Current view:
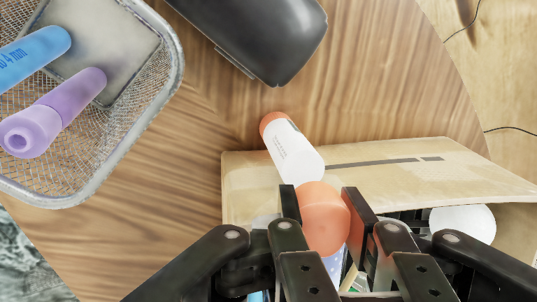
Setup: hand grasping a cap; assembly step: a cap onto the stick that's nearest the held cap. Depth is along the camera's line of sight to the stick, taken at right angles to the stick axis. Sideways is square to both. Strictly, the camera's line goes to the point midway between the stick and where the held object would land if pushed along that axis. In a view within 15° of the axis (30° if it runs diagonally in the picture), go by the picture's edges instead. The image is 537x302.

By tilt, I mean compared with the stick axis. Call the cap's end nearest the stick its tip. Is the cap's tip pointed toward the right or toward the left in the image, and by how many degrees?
Toward the right, 4°

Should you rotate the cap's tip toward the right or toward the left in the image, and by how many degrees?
Toward the left, 4°

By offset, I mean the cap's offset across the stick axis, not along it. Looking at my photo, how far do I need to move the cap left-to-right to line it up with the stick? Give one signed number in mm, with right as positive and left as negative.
+5 mm

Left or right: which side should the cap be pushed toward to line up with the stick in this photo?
right

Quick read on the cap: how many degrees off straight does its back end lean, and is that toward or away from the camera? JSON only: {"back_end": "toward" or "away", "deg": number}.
{"back_end": "toward", "deg": 13}

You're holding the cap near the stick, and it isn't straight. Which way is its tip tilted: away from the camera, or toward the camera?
away

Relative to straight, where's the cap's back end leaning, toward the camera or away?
It's leaning toward the camera.

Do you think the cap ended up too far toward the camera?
No

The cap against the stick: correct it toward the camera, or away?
toward the camera
